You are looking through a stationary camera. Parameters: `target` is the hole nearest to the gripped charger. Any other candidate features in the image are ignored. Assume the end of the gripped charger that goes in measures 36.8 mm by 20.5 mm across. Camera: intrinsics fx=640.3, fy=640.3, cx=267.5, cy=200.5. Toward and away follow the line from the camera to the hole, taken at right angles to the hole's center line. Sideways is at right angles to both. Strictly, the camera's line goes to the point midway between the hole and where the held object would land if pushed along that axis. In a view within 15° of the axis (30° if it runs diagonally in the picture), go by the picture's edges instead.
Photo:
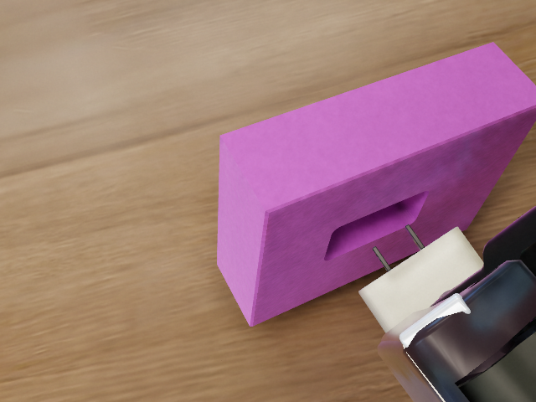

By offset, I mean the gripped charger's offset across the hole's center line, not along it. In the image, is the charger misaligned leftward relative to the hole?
No
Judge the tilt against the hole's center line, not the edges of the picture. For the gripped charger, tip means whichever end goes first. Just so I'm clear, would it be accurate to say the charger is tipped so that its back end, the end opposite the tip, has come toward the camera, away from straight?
No
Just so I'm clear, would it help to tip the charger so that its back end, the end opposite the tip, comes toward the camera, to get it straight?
Yes
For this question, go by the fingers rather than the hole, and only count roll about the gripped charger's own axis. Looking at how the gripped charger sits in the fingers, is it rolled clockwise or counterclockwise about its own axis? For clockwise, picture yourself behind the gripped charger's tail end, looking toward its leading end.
Counterclockwise
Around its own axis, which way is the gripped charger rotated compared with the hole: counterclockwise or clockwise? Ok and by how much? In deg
Counterclockwise, 26 degrees
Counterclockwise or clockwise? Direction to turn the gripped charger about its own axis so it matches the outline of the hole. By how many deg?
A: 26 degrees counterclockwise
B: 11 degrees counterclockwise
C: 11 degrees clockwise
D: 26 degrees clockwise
D
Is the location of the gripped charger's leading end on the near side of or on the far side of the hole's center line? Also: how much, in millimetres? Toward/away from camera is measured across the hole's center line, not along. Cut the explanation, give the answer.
Near side, 3.1 mm
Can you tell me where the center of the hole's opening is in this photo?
[376, 226]
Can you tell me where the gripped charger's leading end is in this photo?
[390, 236]
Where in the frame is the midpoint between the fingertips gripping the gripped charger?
[457, 334]
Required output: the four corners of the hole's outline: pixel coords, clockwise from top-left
[333, 229], [431, 188], [414, 223], [322, 263]
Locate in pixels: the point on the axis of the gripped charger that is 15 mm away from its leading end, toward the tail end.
[417, 275]
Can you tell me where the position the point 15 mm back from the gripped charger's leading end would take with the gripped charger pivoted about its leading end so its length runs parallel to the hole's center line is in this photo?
[416, 274]
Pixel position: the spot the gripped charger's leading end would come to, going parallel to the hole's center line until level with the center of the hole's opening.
[378, 220]
